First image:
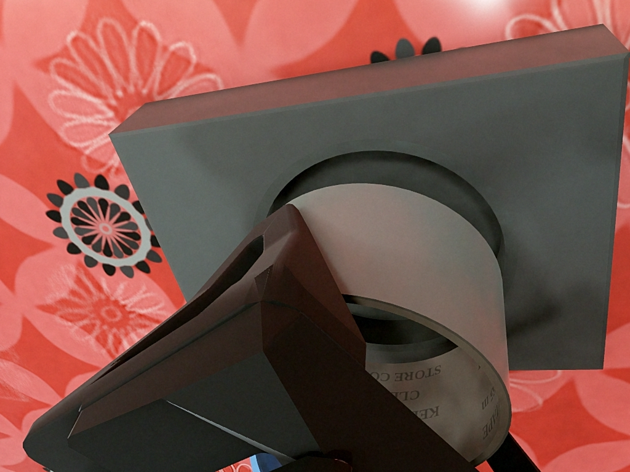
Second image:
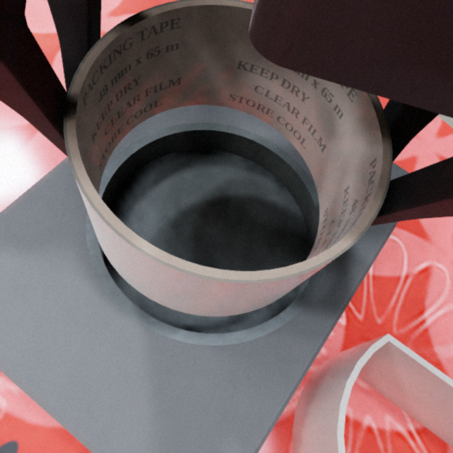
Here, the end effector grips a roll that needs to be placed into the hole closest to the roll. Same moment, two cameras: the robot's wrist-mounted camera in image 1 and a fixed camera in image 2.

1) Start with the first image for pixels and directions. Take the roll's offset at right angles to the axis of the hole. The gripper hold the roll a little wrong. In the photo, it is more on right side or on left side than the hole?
Left side

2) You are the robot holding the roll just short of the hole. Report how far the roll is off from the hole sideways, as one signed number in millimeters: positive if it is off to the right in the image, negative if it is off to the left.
-1.1 mm

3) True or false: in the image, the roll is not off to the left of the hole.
False

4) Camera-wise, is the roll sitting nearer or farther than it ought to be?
nearer

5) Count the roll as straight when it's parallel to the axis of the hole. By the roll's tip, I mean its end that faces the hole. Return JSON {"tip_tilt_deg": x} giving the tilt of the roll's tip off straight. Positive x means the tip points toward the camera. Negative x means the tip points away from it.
{"tip_tilt_deg": 4}

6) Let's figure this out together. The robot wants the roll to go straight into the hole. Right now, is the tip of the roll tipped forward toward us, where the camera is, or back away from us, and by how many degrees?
Forward toward us, 4 degrees.
